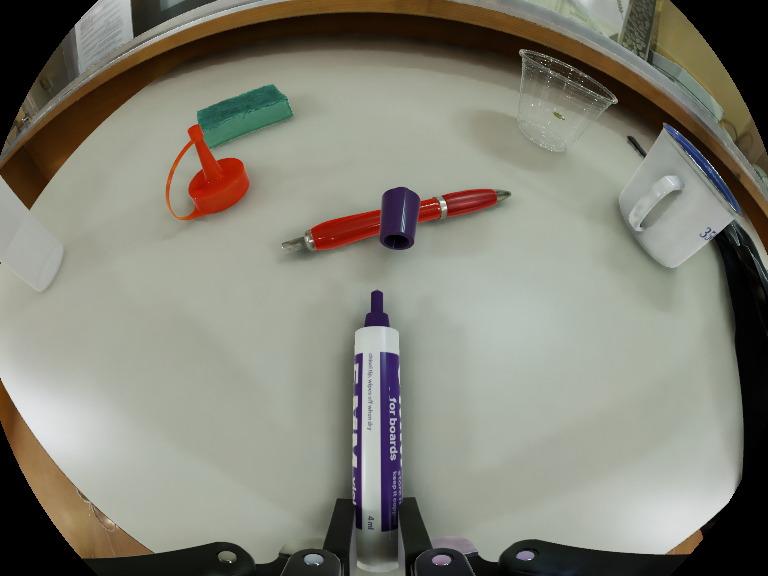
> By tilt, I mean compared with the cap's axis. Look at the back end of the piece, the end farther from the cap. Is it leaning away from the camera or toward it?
Toward it

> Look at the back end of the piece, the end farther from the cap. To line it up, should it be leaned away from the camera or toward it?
Away

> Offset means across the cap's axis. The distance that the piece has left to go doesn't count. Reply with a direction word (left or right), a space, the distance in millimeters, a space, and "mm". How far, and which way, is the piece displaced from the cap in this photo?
left 6 mm

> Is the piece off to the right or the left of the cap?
It's off to the left.

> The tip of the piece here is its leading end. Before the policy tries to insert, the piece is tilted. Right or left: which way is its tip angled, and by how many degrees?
Left, 7 degrees

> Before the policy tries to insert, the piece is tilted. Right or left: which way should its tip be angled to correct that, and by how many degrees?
Right, 7 degrees

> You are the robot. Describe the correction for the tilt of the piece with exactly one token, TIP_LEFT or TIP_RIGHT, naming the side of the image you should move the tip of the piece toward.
TIP_RIGHT

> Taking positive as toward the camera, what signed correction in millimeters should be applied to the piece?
+3 mm

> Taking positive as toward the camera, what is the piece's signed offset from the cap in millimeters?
-3 mm

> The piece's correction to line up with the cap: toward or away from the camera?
Toward
